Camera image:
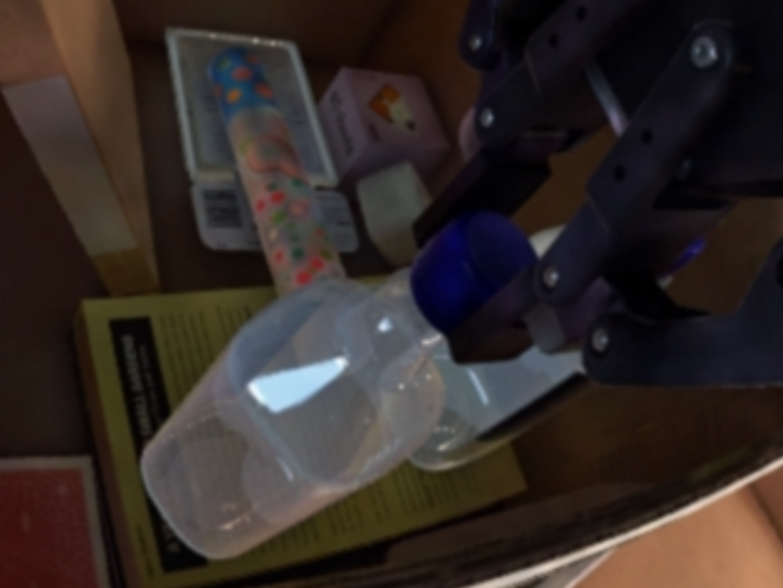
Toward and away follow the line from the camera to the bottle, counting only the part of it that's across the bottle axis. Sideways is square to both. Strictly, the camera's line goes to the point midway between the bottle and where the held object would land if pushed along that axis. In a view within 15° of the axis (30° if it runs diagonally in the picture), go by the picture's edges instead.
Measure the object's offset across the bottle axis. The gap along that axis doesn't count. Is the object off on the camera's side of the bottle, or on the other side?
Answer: the other side

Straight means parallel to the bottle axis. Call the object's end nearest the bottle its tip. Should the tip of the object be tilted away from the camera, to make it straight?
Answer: Yes

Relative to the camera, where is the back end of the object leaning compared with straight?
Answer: Away from the camera

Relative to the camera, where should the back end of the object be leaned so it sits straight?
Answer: Toward the camera

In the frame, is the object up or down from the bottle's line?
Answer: It's down from the line in the frame.

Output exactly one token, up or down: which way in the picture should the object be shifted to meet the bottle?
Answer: up

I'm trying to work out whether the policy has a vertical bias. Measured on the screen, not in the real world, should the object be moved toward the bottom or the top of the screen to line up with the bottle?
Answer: Top
